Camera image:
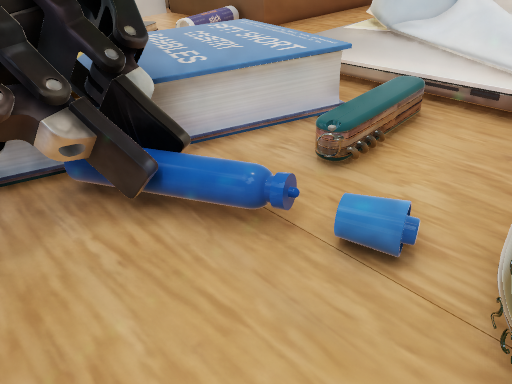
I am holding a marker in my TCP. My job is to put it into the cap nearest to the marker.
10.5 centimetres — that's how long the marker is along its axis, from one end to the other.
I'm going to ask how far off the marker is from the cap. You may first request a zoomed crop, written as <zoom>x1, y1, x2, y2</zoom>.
<zoom>200, 90, 410, 300</zoom>
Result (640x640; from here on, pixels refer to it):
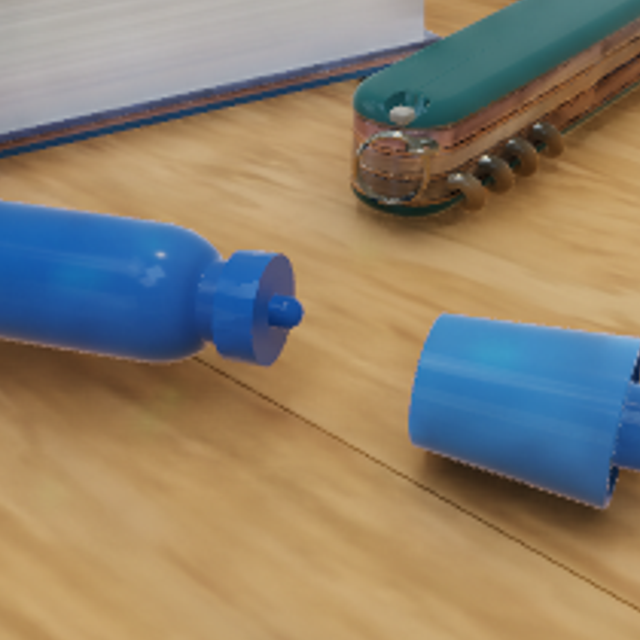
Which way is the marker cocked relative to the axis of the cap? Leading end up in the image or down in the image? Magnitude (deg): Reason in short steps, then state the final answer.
Leading end at (303, 314)
30 mm back along its center line: (73, 280)
If it were straight, that would be at (73, 264)
The difference has a component of 14.9 px down in the image
At about 8.18 px/mm, that's 14.9 / 8.18 = 1.8 mm
Its back end leans asin(1.8 / 30) = 3° that way, so its leading end points up in the image
Answer: 3° up
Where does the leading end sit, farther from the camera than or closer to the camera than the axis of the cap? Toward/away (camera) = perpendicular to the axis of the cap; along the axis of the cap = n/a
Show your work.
Leading end at (303, 314), cap at (428, 379)
Gap along the axis ≈ 14.1 mm
Pushed straight in, it lands at (425, 341)
Its miss has a component of 11.2 px closer to the camera
Scale that way ≈ 1.95 px/mm
Offset = 11.2 / 1.95 = 5.7 mm
Answer: Closer
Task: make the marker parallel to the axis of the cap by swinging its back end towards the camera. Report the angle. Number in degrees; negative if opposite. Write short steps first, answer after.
Leading end at (303, 314)
30 mm back along its center line: (73, 280)
If it were straight, that would be at (73, 264)
The difference has a component of 3.2 px farther from the camera
At about 3.92 px/mm, that's 3.2 / 3.92 = 0.8 mm
Its back end leans asin(0.8 / 30) = 2° that way, so its leading end points closer to the camera
Answer: 2
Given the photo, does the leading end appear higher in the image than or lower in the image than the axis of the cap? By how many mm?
4.0 mm higher
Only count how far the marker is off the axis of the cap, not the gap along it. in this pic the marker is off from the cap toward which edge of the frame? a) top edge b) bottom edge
a
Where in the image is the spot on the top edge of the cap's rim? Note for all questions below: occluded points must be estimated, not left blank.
(442, 318)
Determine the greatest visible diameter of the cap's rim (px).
126
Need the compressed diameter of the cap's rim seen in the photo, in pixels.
26
